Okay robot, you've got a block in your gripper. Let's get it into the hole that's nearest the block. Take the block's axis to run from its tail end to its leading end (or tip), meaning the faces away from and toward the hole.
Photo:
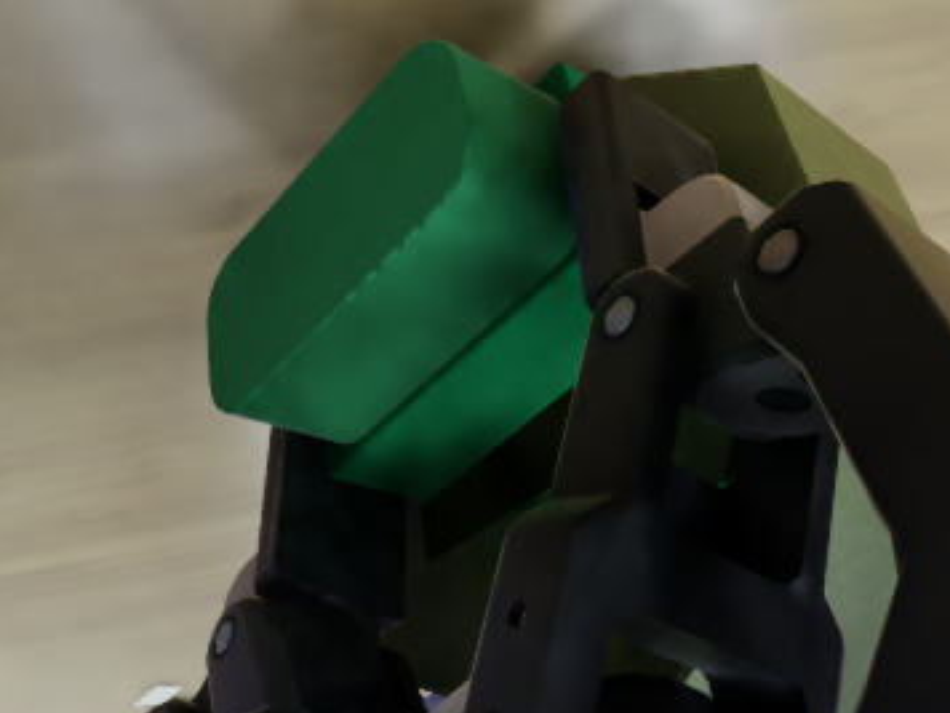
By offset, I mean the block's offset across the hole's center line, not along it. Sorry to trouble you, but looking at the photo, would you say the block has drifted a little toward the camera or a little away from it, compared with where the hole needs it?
away

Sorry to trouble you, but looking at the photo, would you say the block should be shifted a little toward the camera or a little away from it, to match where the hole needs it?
toward

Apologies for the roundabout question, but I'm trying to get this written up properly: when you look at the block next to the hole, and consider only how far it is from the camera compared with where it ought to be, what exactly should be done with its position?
Move it closer to the camera

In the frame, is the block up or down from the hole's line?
It's up from the line in the frame.

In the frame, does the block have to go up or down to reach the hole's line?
It has to go down in the frame.

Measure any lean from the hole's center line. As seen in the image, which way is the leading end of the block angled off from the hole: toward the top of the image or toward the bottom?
top

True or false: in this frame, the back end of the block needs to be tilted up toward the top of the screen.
True

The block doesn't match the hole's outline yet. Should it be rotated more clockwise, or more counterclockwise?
It should be rotated more clockwise.

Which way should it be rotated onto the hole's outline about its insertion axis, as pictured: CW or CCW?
CW
